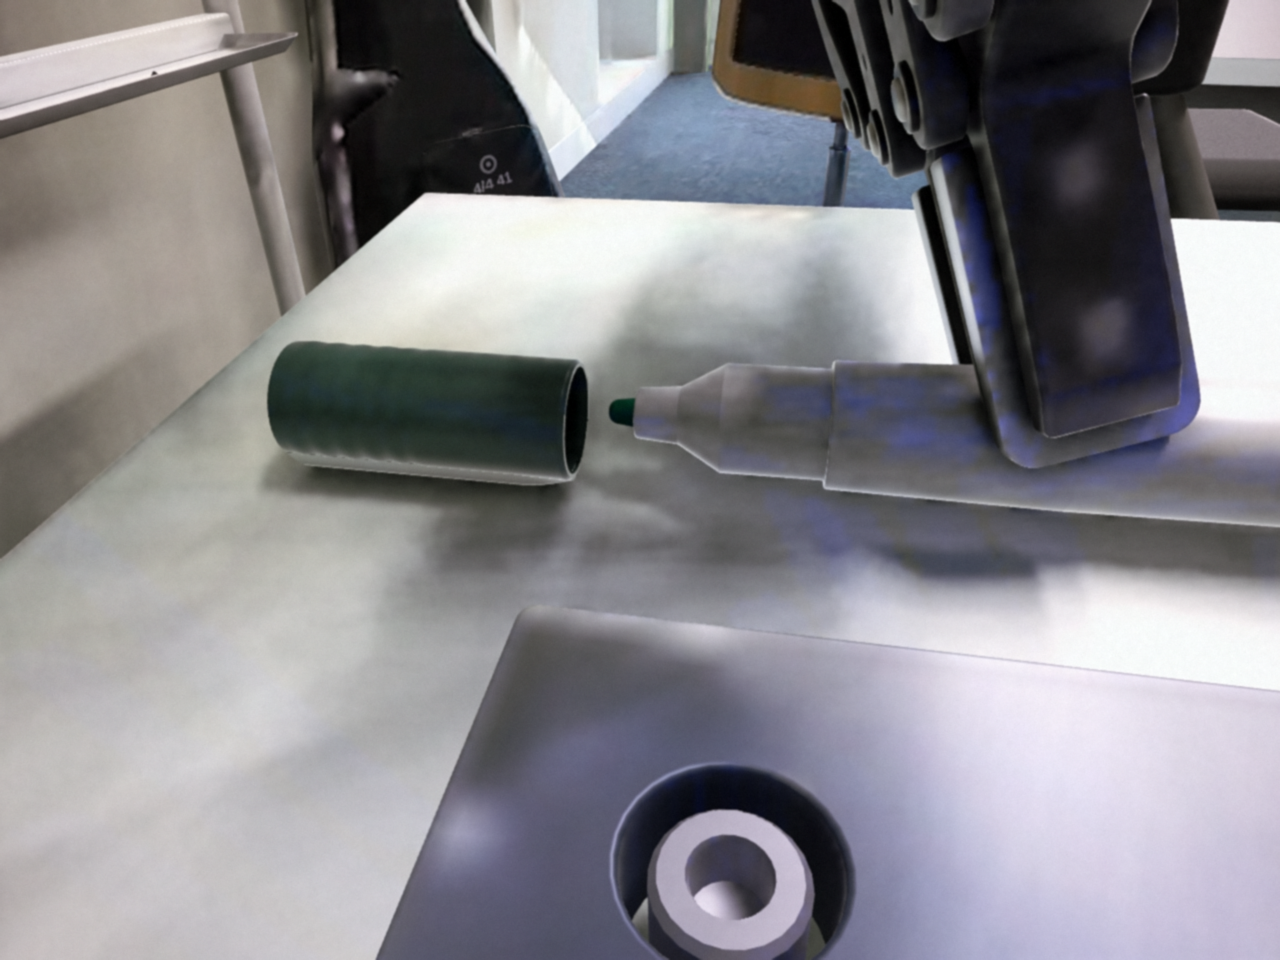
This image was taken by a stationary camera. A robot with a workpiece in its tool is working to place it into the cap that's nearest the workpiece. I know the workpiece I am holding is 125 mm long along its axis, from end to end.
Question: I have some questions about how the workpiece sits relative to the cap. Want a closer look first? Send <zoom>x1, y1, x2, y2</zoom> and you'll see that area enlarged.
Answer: <zoom>480, 250, 810, 580</zoom>
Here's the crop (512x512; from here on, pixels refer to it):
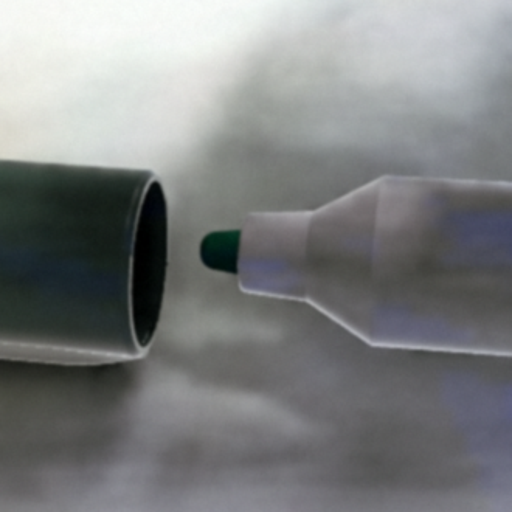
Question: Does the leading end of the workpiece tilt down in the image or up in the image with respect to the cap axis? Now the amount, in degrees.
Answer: 1° down
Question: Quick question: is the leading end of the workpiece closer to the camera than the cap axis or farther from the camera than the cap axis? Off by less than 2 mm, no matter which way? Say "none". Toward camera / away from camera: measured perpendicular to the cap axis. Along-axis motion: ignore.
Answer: none
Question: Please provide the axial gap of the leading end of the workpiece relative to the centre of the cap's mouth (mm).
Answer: 4.6
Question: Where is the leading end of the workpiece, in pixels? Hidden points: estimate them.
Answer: [200, 249]
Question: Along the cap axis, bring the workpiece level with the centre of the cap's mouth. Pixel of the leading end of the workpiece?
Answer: [150, 245]
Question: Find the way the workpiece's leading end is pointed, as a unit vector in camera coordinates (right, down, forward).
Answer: [-0.98, -0.08, 0.16]
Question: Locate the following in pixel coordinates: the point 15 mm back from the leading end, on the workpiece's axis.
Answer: [366, 260]
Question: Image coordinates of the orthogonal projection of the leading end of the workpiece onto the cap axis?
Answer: [199, 268]
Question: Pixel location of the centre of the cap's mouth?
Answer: [150, 264]
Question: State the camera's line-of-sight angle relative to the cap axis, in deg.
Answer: 78
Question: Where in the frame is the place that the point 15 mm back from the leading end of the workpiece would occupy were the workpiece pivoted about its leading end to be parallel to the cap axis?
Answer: [366, 262]
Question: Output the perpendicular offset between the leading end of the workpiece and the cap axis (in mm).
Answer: 1.7
